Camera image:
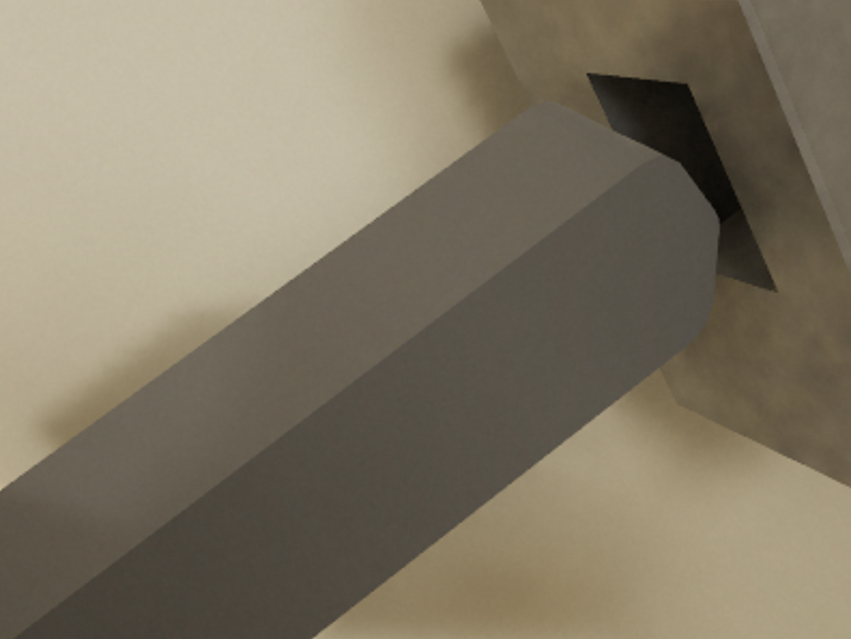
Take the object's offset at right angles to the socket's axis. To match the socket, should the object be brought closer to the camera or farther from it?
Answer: Farther
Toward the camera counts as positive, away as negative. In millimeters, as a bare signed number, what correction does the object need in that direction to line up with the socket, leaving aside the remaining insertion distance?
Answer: -2
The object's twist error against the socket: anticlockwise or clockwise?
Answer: The twist error is clockwise.
